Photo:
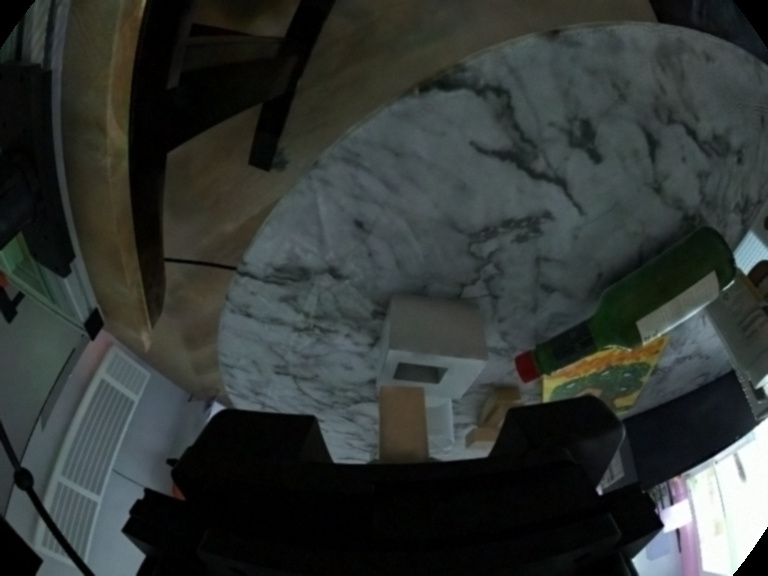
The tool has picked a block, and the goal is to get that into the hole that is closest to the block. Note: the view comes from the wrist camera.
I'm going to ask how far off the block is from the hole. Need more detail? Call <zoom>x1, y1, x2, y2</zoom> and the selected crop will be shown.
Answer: <zoom>340, 320, 520, 500</zoom>
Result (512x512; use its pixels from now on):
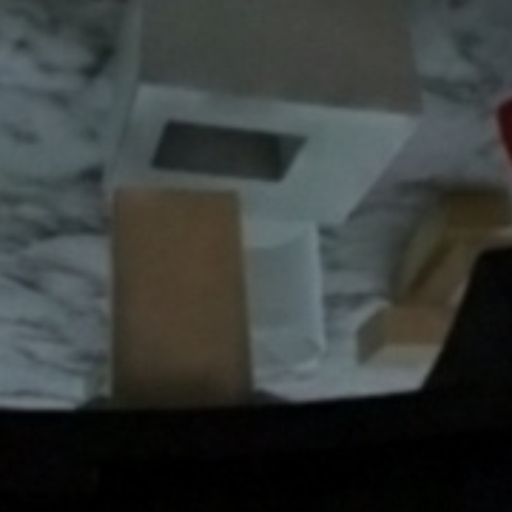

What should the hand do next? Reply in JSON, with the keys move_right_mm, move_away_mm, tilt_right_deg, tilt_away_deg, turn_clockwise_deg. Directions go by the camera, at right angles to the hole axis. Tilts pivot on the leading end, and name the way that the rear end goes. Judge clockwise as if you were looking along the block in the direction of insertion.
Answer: {"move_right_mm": 11.0, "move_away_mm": -0.4, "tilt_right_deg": -3, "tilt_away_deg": 2, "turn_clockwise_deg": 5}

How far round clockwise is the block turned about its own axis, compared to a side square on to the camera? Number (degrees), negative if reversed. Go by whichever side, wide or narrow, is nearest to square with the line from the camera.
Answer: 8

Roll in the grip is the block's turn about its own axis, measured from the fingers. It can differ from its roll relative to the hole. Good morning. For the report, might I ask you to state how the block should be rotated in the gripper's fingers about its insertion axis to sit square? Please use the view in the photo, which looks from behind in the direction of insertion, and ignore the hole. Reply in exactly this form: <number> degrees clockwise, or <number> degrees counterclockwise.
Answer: 7 degrees counterclockwise
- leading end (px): (173, 205)
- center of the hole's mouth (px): (227, 153)
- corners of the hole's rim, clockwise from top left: (167, 119), (308, 136), (280, 182), (149, 167)
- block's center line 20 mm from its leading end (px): (175, 293)
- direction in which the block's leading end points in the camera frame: [0.01, -0.65, 0.76]
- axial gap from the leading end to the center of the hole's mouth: 12.6 mm
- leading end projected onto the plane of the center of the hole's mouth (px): (175, 153)
